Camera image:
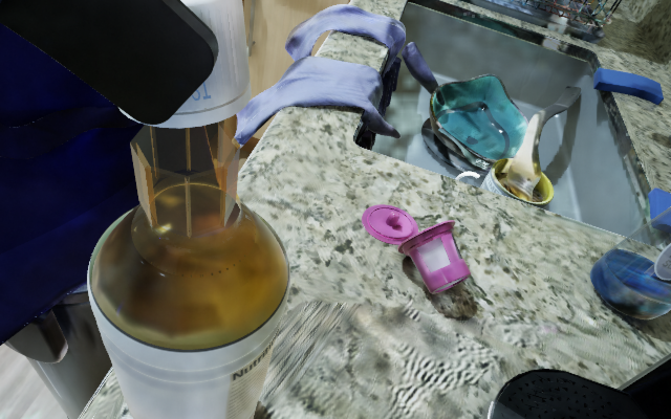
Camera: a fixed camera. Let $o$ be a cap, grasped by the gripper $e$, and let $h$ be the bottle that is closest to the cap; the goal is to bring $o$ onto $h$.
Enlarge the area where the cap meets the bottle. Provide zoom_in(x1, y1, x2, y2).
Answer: zoom_in(70, 20, 260, 210)
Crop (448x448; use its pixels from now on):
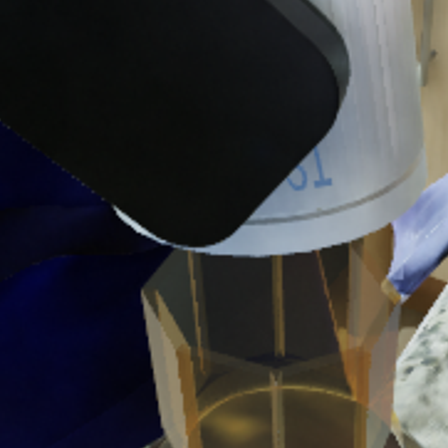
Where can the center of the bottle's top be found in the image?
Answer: (275, 292)
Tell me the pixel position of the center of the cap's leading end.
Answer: (273, 176)
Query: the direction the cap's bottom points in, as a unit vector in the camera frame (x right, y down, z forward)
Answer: [-0.04, 0.75, 0.66]
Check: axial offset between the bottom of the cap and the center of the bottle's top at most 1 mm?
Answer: No
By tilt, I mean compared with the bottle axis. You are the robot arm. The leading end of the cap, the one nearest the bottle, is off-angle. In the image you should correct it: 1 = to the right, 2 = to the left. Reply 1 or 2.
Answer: 2
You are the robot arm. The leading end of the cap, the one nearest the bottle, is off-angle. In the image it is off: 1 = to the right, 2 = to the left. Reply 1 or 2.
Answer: 1
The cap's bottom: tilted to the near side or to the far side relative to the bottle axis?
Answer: Near side
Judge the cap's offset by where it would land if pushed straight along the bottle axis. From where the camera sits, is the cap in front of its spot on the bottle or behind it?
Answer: behind
